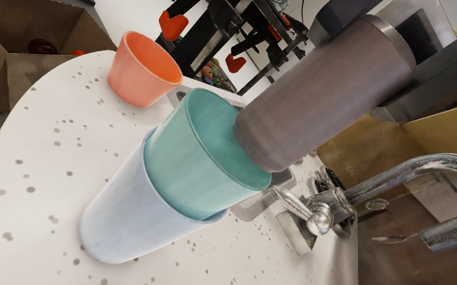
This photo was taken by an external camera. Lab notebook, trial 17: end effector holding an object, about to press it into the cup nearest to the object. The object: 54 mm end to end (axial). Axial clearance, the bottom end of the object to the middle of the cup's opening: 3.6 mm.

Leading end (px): [252, 147]
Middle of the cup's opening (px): [233, 135]
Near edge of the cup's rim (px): [208, 150]
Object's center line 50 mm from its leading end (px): [374, 54]
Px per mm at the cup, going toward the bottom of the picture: 2.5
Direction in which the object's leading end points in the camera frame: [-0.73, 0.59, 0.35]
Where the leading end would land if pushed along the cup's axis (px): [245, 152]
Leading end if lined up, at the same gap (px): [239, 130]
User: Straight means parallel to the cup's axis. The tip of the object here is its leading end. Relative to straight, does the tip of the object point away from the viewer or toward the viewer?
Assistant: toward
